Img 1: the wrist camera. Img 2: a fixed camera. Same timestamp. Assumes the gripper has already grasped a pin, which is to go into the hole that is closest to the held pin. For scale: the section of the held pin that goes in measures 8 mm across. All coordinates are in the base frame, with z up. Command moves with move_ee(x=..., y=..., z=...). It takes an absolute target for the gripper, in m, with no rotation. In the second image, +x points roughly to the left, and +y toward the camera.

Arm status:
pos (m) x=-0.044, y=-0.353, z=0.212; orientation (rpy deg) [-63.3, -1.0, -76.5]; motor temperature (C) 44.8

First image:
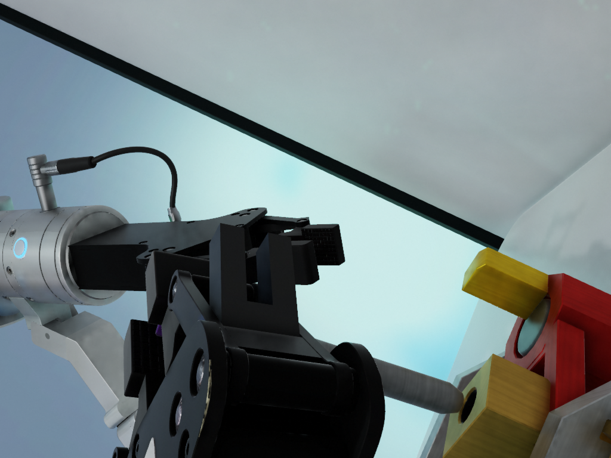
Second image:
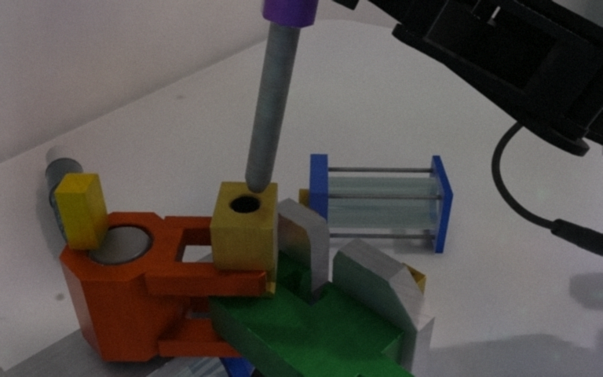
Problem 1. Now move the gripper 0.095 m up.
move_ee(x=-0.044, y=-0.353, z=0.307)

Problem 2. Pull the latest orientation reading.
[-63.3, -1.0, -76.5]

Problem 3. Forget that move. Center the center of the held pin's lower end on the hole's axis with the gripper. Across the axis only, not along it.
move_ee(x=-0.041, y=-0.350, z=0.212)
